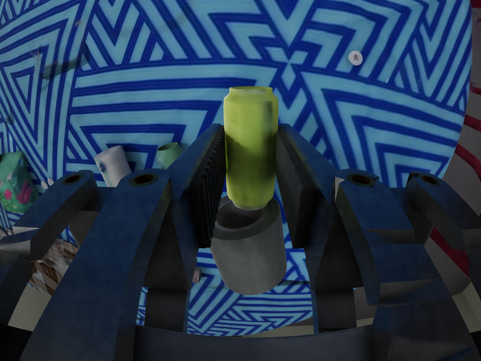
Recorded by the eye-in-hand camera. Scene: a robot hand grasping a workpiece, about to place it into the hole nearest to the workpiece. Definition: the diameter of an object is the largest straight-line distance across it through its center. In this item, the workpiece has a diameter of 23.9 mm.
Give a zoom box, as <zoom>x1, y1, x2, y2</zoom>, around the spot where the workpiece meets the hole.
<zoom>160, 80, 360, 280</zoom>
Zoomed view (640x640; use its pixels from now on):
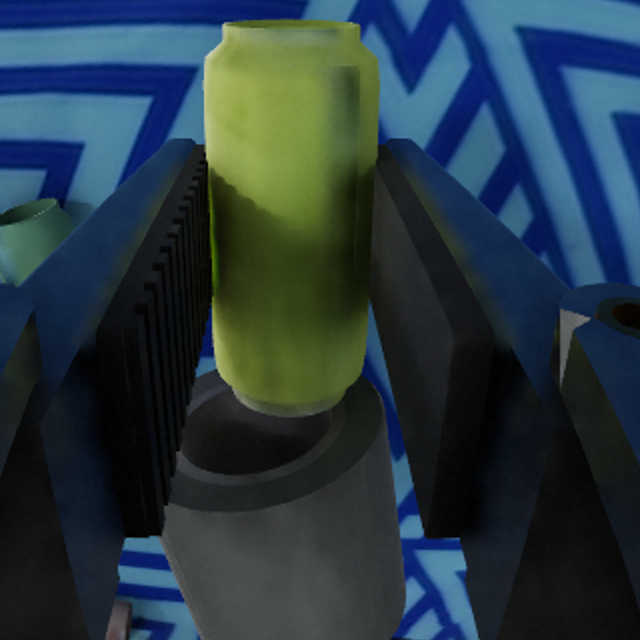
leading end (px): (289, 384)
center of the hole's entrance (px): (254, 423)
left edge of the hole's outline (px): (178, 440)
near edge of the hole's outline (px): (263, 471)
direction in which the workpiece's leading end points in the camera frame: [0.01, 0.89, 0.47]
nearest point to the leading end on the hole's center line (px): (250, 410)
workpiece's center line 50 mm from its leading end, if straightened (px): (221, 75)
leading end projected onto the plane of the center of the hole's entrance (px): (292, 398)

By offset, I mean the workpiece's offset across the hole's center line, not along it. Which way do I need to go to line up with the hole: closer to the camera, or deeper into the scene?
Closer to the camera.

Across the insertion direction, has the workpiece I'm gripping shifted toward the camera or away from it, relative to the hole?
It has shifted away from the camera.

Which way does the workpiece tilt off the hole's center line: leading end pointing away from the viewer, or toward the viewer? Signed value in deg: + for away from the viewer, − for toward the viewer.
1.4

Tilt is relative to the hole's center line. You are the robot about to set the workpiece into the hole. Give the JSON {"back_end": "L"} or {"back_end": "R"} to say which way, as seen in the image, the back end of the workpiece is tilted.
{"back_end": "R"}

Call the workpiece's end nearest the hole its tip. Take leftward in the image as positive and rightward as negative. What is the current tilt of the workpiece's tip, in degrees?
10.9°
